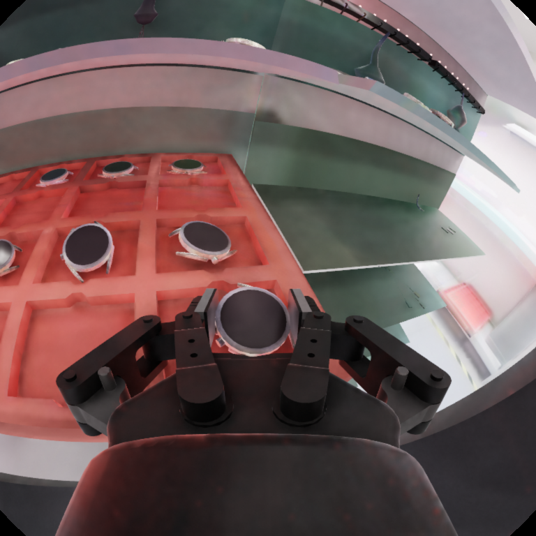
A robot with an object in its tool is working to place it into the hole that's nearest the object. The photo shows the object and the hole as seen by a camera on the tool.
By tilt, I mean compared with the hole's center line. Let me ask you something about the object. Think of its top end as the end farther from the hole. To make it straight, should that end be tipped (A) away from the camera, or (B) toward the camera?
A
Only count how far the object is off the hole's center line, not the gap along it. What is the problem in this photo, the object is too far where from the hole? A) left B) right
B
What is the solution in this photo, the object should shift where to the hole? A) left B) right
A
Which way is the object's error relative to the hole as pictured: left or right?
Right
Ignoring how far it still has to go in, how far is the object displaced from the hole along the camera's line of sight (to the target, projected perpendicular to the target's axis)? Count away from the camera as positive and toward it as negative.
+3.3 mm
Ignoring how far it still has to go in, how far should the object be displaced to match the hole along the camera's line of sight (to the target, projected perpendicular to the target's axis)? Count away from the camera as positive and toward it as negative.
-3.3 mm
